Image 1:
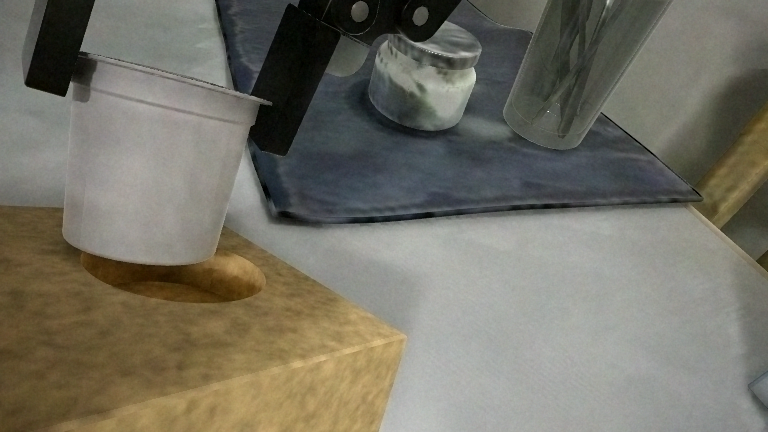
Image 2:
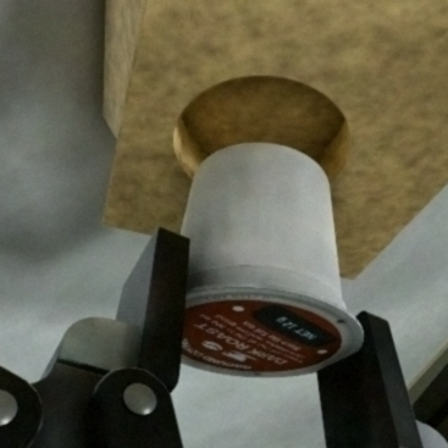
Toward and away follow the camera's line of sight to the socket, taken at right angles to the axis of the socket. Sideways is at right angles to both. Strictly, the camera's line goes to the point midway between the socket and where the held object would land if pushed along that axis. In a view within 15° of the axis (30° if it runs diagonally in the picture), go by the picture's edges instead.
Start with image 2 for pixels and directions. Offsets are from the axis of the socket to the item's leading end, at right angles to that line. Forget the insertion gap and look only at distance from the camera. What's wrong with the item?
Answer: Too far from the camera.
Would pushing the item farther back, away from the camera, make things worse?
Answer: Yes
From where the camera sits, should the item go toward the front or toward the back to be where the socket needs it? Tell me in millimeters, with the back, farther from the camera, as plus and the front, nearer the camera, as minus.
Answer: -13.1 mm
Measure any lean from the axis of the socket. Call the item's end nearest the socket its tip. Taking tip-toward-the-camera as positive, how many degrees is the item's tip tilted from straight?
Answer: 2 degrees
